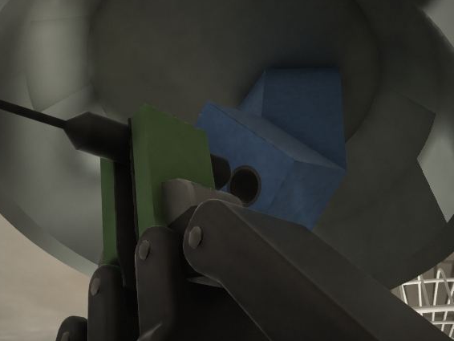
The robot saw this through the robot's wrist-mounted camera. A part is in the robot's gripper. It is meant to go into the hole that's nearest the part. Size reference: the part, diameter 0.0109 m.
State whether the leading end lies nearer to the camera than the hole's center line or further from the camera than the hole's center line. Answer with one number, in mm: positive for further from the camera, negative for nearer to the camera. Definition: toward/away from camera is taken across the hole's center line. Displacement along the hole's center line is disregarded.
-4.6
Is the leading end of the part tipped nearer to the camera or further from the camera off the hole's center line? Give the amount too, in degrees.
14° nearer
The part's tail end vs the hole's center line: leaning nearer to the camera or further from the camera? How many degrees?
14° further
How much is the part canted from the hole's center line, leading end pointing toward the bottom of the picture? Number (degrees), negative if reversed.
8
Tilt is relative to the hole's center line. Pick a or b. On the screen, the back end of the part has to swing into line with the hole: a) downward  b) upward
a
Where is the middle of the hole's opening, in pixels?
(243, 186)
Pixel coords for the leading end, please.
(225, 176)
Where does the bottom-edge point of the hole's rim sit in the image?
(241, 203)
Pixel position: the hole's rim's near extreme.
(258, 188)
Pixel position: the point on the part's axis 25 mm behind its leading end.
(159, 155)
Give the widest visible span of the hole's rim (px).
35
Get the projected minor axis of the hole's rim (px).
28
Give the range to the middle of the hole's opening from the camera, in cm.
19.2 cm
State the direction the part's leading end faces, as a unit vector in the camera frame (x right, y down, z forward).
[0.80, 0.26, 0.55]
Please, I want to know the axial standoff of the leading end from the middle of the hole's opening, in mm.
16.3
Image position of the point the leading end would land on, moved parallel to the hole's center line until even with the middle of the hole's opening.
(255, 180)
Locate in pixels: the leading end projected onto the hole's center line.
(213, 182)
